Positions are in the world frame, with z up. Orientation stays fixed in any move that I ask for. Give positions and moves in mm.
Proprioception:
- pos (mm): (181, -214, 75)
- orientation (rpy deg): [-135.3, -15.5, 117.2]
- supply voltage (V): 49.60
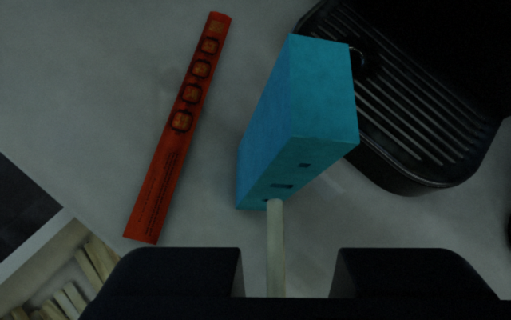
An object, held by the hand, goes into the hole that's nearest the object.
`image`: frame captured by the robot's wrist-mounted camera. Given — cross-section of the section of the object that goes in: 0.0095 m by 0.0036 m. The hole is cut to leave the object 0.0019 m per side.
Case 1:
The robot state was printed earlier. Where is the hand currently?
(181, -214, 75)
